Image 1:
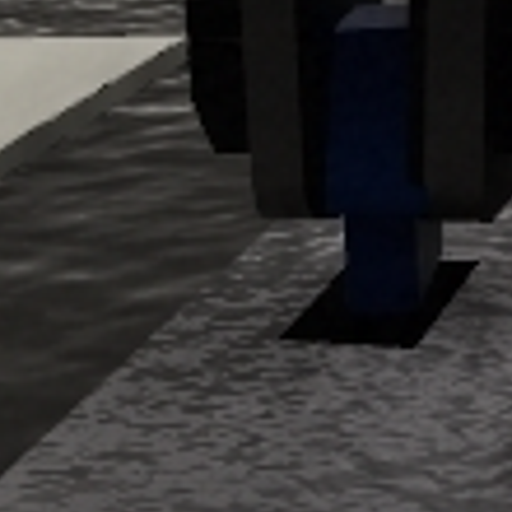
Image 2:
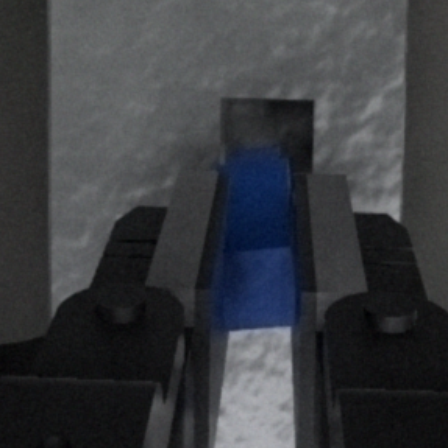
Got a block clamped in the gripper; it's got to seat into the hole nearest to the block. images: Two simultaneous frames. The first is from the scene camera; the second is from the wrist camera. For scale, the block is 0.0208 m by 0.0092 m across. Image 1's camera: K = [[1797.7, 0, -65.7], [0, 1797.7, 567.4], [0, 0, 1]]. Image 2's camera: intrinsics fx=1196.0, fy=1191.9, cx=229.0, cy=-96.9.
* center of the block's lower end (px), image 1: (396, 281)
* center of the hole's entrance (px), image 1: (382, 299)
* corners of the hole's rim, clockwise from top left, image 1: (354, 255), (480, 261), (414, 349), (276, 340)
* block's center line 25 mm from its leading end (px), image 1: (391, 20)
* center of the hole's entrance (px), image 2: (265, 184)
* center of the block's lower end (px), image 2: (262, 211)
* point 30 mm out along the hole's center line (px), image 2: (257, 276)
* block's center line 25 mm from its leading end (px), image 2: (257, 287)
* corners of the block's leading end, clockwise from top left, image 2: (231, 149), (278, 145), (292, 272), (245, 276)
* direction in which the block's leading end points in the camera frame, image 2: [0.05, -0.10, 0.99]
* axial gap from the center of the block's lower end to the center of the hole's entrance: 0.0006 m
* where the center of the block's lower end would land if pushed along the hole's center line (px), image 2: (262, 210)
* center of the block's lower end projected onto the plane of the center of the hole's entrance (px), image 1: (396, 286)
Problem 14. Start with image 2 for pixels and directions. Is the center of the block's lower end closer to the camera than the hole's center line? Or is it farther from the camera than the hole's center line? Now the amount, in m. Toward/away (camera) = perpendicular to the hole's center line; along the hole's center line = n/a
farther, 0.0036 m
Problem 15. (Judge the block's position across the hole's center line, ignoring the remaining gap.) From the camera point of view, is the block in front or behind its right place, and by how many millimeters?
Behind, 3.6 mm
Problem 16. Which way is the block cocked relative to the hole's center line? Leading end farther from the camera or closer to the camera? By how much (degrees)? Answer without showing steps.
farther, 0.7 degrees
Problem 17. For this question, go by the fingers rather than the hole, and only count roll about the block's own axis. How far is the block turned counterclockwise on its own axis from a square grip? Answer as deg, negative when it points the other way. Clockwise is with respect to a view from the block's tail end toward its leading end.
7.0
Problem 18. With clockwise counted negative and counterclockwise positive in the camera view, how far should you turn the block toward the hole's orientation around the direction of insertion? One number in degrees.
-7.0°
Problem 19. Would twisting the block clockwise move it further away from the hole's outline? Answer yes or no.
No
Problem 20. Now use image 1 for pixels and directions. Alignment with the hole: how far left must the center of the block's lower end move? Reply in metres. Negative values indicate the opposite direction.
0.0014
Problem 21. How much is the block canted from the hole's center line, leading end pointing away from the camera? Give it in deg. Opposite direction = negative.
0.4
